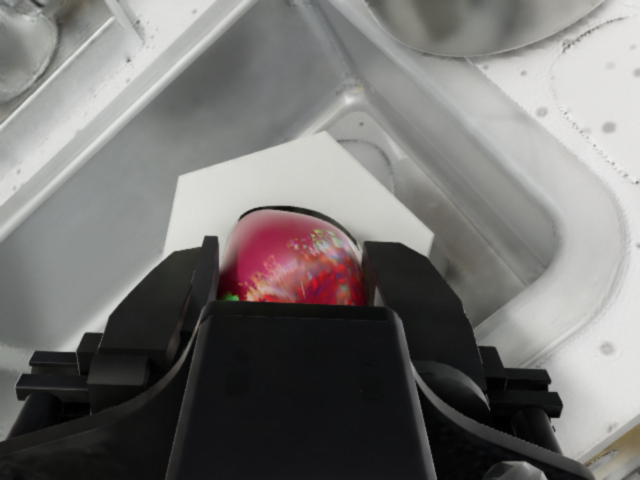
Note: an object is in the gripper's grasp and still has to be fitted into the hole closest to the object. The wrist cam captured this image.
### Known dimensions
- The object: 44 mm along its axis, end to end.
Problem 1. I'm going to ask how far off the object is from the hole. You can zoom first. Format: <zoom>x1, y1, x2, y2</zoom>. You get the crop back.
<zoom>150, 140, 450, 440</zoom>
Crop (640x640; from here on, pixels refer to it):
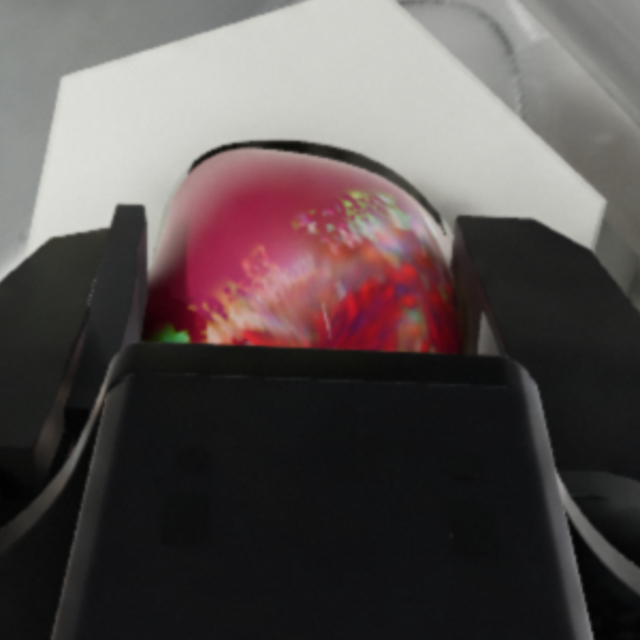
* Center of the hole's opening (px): (302, 295)
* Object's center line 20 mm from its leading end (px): (300, 325)
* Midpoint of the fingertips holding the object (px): (302, 302)
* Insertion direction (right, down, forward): [-0.03, -0.13, 0.99]
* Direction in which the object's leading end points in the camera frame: [-0.04, -0.11, 0.99]
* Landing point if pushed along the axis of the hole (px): (300, 293)
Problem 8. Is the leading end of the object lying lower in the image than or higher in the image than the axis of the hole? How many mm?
0 mm
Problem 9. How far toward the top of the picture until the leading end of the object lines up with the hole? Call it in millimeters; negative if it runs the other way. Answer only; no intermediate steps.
0
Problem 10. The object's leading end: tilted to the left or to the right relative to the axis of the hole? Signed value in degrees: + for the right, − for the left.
-0.6
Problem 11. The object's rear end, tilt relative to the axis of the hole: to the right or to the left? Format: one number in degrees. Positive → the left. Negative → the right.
-0.6
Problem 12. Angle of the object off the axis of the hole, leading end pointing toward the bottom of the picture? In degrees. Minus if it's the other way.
1.4
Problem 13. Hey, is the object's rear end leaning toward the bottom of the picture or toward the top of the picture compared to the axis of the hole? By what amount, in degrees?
Up, 1.4 deg
